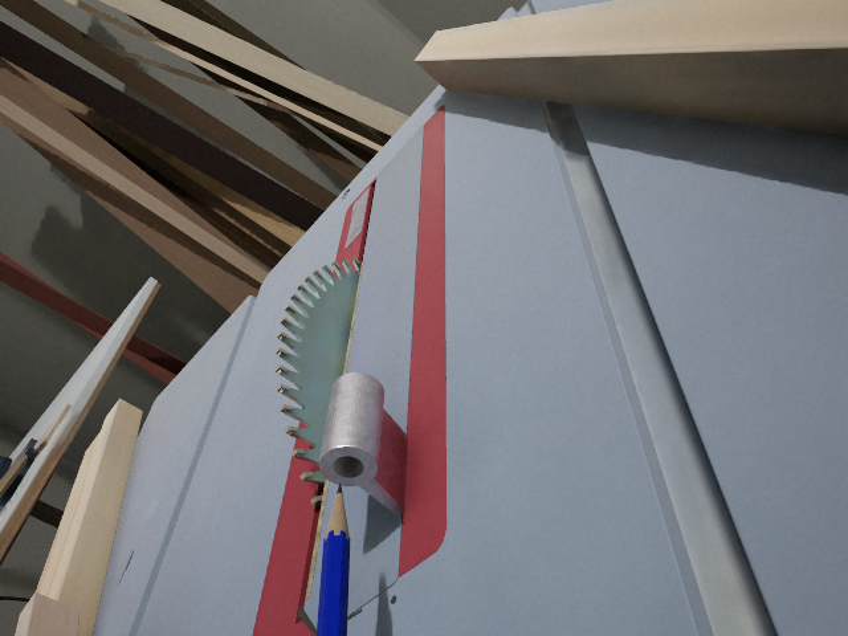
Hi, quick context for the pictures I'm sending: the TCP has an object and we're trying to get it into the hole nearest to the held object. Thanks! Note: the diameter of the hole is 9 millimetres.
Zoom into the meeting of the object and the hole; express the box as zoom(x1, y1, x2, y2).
zoom(240, 370, 440, 570)
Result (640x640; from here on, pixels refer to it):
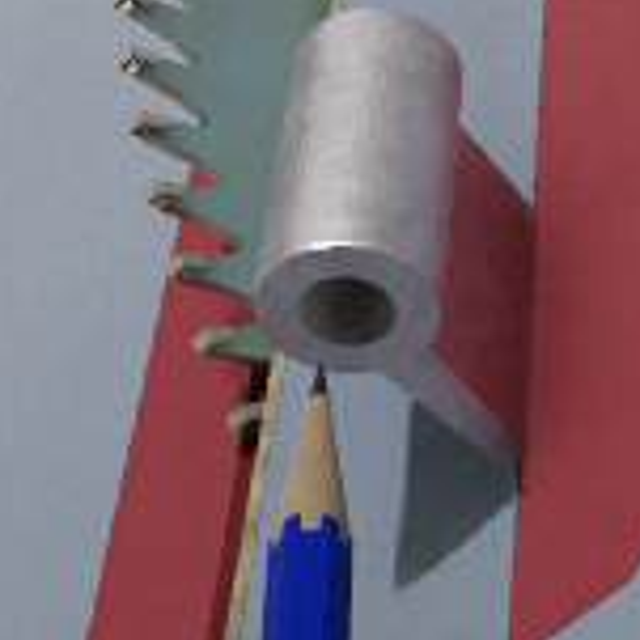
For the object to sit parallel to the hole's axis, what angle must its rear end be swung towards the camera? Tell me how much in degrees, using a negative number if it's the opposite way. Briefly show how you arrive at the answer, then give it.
Leading end at (320, 364)
20 mm back along its center line: (310, 543)
If it were straight, that would be at (293, 558)
The difference has a component of 15.3 px closer to the camera
At about 7.99 px/mm, that's 15.3 / 7.99 = 1.9 mm
Its rear end leans asin(1.9 / 20) = 5° that way, so its leading end points farther from the camera
Final answer: -5
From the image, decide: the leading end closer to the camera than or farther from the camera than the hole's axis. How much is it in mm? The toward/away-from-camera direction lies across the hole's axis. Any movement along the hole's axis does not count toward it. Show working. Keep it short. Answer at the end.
Leading end at (320, 364), hole at (347, 311)
Gap along the axis ≈ 10.1 mm
Pushed straight in, it lands at (333, 277)
Its miss has a component of 32.4 px closer to the camera
Scale that way ≈ 7.71 px/mm
Offset = 32.4 / 7.71 = 4.2 mm
Final answer: 4.2 mm closer
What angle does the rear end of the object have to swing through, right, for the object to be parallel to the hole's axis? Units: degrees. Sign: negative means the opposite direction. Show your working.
Leading end at (320, 364)
20 mm back along its center line: (310, 543)
If it were straight, that would be at (293, 558)
The difference has a component of 14.9 px right
At about 12.73 px/mm, that's 14.9 / 12.73 = 1.2 mm
Its rear end leans asin(1.2 / 20) = 3° that way, so its leading end points left
Final answer: -3
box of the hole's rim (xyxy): [298, 276, 396, 345]
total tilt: 6 deg
